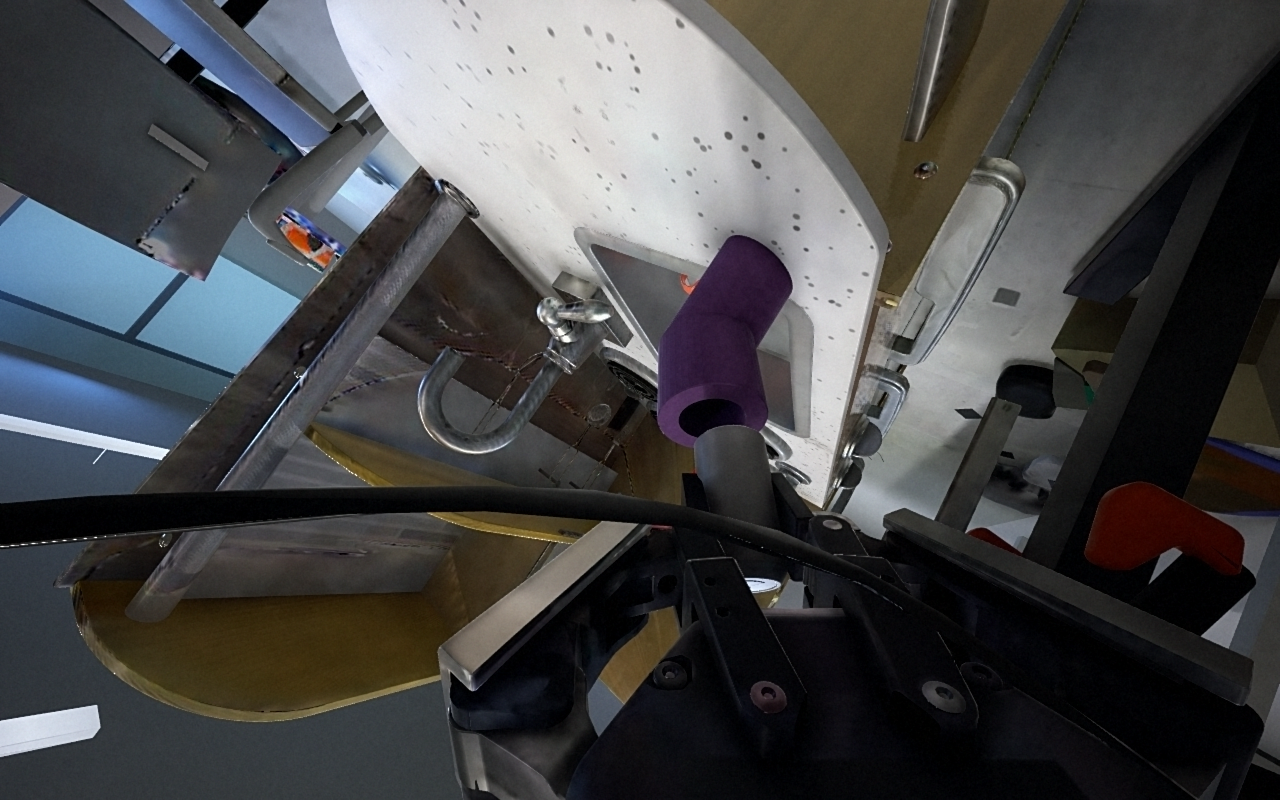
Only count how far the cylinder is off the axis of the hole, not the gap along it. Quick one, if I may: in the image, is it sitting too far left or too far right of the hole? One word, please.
right
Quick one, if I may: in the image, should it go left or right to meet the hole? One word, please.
left
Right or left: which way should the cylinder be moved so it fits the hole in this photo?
left
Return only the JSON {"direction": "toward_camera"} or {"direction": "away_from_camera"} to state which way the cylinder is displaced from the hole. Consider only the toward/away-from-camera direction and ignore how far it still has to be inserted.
{"direction": "toward_camera"}
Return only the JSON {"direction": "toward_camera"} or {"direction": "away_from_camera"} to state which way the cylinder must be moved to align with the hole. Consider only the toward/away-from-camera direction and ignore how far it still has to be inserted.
{"direction": "away_from_camera"}
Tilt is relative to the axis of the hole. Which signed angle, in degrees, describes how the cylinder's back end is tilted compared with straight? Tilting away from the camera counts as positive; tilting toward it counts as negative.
+4°
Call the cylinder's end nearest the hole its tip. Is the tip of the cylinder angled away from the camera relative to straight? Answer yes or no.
no
